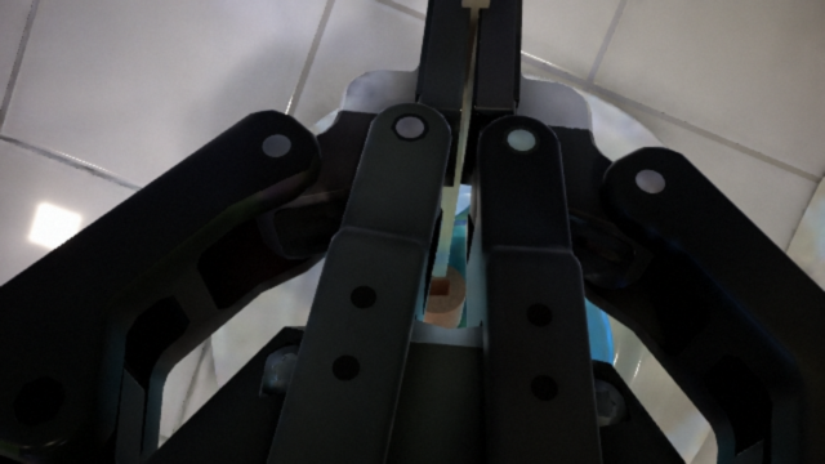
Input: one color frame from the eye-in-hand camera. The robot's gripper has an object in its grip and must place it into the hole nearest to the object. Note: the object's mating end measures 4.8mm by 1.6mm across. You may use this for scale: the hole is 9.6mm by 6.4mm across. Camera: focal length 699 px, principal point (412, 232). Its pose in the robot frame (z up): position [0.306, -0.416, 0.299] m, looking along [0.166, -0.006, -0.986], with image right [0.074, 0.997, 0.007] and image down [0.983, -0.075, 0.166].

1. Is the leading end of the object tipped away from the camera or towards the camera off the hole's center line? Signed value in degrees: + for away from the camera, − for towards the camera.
9
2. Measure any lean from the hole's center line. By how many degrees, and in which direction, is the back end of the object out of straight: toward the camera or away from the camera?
9°, toward the camera
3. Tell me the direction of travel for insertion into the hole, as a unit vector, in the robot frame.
[0.66, -0.07, -0.75]
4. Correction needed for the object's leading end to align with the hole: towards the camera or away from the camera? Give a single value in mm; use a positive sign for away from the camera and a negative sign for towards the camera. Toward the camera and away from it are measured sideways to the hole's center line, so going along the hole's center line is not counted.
-2
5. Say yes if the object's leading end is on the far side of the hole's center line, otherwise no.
yes
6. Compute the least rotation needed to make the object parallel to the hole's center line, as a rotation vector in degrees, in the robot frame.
[-2, -9, 0]
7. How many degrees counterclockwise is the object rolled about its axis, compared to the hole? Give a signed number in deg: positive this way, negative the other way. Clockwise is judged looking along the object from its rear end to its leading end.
-3
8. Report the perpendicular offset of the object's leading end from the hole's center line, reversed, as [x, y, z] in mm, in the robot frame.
[1.4, -0.4, 1.3]
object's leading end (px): (439, 275)
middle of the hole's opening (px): (437, 287)
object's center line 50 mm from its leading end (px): (447, 218)
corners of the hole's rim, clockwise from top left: (424, 280), (450, 280), (451, 295), (424, 295)
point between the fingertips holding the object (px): (474, 3)
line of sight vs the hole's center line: 27°
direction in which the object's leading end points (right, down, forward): [-0.01, 0.39, 0.92]
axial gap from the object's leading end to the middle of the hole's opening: 6 mm
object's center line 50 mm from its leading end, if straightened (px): (449, 195)
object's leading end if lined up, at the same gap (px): (438, 279)
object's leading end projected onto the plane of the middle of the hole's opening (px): (438, 283)
